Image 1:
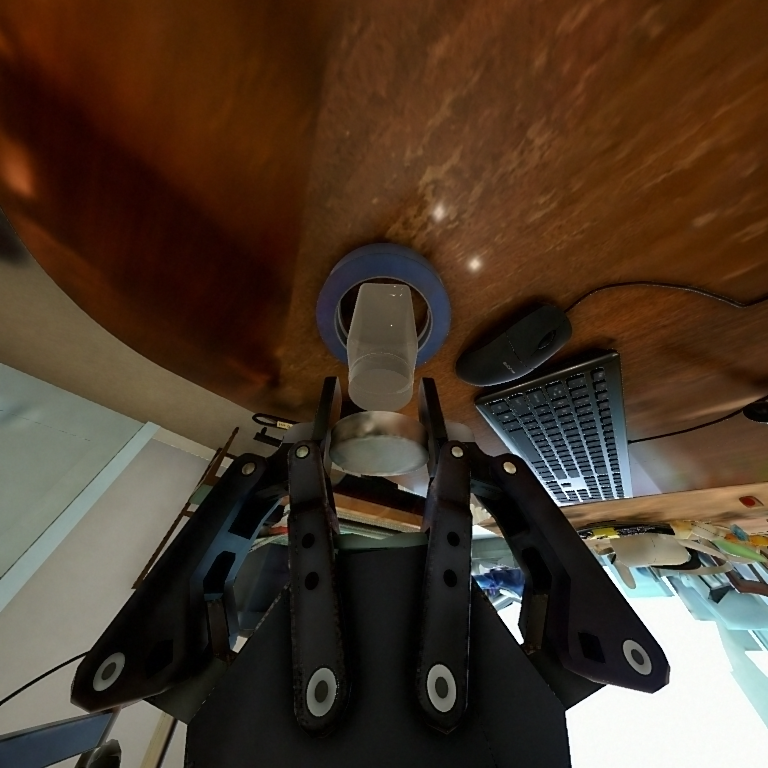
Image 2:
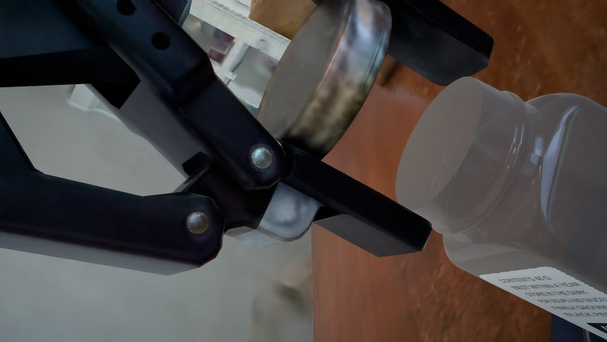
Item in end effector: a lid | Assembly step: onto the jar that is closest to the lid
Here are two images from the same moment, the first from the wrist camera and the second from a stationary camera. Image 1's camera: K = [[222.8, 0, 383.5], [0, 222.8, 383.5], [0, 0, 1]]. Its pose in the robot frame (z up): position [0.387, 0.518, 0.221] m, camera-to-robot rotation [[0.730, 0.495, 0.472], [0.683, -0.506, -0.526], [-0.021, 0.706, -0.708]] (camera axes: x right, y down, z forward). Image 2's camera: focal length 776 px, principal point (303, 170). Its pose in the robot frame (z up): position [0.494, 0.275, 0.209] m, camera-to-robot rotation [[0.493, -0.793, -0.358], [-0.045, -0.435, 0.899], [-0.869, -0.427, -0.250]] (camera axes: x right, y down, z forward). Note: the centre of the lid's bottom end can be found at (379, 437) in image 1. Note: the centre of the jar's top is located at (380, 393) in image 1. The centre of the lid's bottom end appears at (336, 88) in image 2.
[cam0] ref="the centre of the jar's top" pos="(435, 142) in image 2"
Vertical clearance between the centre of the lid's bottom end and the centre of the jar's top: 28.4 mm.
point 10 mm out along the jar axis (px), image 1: (379, 407)
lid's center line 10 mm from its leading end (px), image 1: (378, 458)
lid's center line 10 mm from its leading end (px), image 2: (301, 68)
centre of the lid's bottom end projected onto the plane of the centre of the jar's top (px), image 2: (435, 141)
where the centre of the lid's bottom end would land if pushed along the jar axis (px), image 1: (381, 393)
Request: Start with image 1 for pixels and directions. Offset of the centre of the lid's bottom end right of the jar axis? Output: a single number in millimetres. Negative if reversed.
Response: 0.5
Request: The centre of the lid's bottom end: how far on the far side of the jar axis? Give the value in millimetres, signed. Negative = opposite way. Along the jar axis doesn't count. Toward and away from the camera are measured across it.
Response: -0.4
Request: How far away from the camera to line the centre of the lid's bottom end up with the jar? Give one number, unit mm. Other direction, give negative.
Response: 0.4
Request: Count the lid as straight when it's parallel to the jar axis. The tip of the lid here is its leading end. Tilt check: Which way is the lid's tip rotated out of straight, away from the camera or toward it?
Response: The tip is rotated 4° toward the camera.
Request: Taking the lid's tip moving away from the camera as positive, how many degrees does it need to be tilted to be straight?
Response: 4°
